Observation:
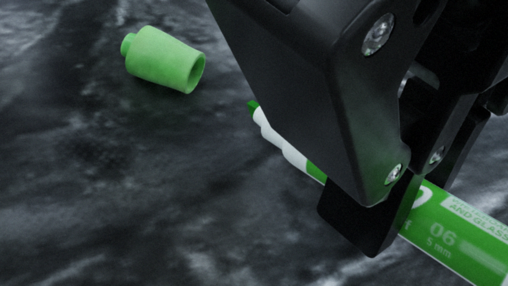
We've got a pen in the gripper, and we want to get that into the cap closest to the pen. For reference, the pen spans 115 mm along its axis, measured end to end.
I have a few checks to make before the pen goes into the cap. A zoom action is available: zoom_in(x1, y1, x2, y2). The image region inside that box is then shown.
zoom_in(130, 0, 260, 130)
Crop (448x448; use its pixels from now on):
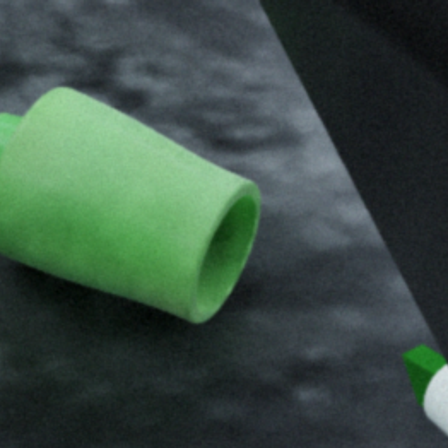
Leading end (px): (412, 361)
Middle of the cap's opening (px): (226, 253)
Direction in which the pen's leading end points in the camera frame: [-0.68, -0.45, 0.58]
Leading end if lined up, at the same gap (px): (430, 341)
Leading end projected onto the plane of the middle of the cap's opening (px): (203, 271)
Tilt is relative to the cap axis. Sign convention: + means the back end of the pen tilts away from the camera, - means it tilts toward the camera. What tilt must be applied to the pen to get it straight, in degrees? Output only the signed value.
+26
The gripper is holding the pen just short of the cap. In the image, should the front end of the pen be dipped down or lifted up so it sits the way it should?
down
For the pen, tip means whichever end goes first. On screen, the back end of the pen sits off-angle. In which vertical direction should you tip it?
Up
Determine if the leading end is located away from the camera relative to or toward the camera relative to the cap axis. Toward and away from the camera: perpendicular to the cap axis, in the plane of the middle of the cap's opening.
Toward
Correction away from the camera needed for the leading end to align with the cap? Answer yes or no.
Yes
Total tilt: 27°
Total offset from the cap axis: 5 mm
